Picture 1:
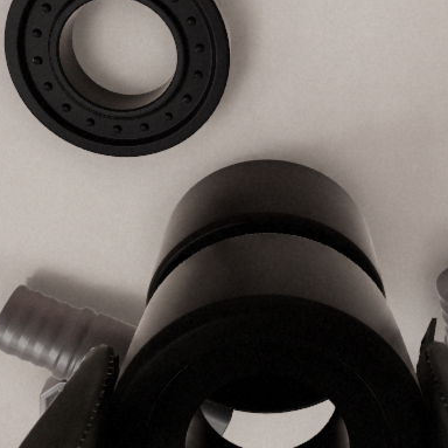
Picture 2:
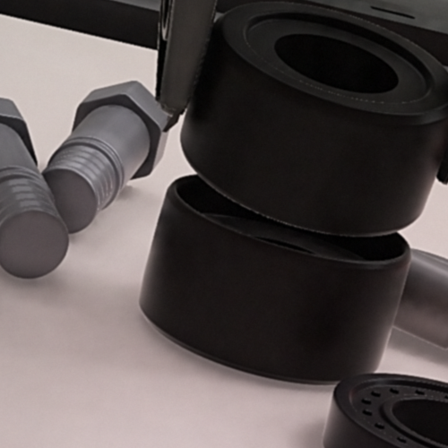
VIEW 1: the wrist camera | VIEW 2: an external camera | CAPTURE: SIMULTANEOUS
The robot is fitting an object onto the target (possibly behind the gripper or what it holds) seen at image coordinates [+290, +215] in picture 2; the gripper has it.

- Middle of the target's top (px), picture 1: (266, 322)
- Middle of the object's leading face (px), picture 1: (268, 355)
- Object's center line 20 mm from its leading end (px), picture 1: (267, 441)
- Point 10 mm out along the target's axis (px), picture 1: (266, 365)
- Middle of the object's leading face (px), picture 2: (301, 172)
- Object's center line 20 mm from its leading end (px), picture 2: (333, 72)
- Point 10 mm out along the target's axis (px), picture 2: (305, 162)
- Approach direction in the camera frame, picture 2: [-0.26, 0.95, 0.19]
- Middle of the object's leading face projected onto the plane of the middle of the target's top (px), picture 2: (289, 215)
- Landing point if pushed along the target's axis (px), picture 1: (268, 322)

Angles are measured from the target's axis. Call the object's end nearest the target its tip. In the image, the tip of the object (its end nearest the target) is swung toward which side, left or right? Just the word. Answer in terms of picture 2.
left

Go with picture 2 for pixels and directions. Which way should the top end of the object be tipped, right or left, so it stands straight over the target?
It should be tipped left.

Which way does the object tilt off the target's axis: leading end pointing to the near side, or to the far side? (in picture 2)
Far side

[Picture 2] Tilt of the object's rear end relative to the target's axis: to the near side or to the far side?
Near side

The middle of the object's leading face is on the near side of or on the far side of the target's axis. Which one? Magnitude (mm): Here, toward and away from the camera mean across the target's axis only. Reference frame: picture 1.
0 mm

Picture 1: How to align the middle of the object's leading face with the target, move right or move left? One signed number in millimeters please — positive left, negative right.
0
